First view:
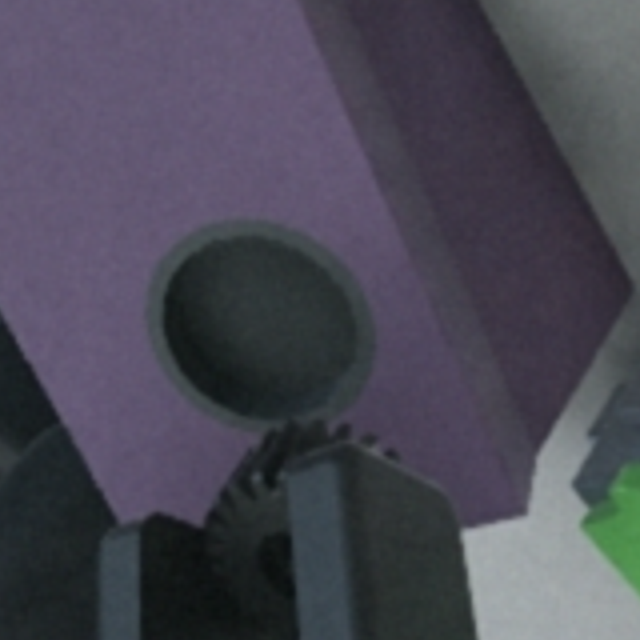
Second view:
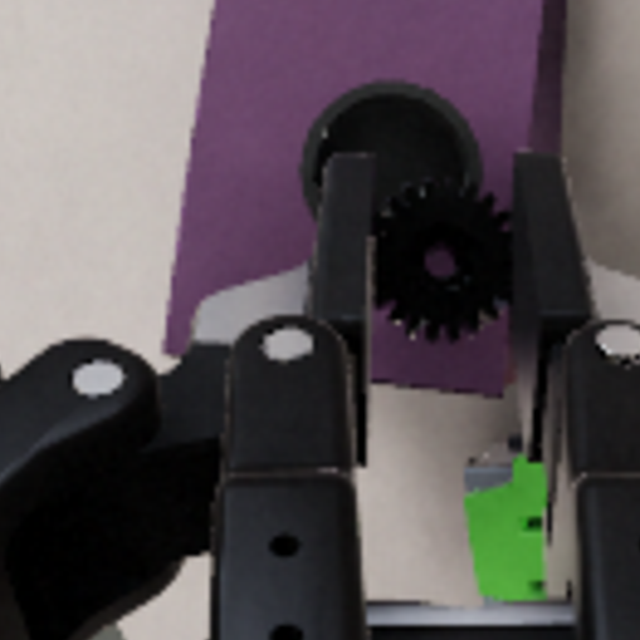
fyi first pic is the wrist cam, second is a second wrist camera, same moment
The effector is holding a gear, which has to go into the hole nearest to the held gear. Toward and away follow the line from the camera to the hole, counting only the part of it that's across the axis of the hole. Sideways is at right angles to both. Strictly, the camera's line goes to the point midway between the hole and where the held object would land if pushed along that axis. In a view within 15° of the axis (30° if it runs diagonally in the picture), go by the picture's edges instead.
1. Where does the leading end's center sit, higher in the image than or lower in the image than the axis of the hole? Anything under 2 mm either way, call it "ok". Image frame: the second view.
Lower
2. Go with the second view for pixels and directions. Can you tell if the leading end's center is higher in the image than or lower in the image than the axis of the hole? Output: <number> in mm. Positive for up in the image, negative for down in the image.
-16
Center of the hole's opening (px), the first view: (257, 331)
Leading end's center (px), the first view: (332, 503)
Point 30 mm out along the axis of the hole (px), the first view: (171, 462)
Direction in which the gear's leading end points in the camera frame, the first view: [0.34, -0.43, 0.84]
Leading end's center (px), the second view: (439, 266)
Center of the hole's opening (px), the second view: (391, 170)
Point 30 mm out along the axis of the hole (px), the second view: (401, 138)
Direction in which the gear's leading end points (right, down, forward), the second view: [-0.12, 0.20, 0.97]
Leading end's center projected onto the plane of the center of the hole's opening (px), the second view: (429, 273)
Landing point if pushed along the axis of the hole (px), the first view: (366, 422)
